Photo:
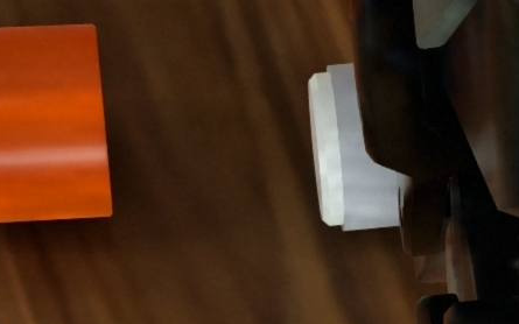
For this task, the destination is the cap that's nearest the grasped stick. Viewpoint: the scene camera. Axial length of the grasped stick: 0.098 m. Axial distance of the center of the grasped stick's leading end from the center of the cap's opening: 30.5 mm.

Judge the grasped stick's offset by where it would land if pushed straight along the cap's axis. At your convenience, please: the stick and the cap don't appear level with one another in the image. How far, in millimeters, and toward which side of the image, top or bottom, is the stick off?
Toward the bottom, 6.0 mm

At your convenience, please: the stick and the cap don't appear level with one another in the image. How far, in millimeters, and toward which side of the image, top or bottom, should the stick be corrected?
Toward the top, 6.0 mm

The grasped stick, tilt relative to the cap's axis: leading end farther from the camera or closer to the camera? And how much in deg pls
Farther, 8°

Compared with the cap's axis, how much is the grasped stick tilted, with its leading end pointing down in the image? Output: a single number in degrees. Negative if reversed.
2

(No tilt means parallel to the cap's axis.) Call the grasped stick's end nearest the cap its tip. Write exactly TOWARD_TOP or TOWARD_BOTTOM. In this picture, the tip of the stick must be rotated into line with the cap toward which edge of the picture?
TOWARD_TOP

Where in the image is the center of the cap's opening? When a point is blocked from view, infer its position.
[103, 121]

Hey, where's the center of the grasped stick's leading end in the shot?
[314, 151]

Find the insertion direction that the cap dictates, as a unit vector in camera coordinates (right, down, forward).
[-0.98, 0.09, -0.17]

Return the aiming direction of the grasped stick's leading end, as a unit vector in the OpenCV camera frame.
[-0.99, 0.10, -0.03]

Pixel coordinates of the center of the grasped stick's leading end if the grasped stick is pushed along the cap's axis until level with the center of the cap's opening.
[107, 163]

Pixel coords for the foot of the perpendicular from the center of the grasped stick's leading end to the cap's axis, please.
[310, 110]

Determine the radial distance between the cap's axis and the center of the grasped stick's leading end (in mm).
6.2 mm
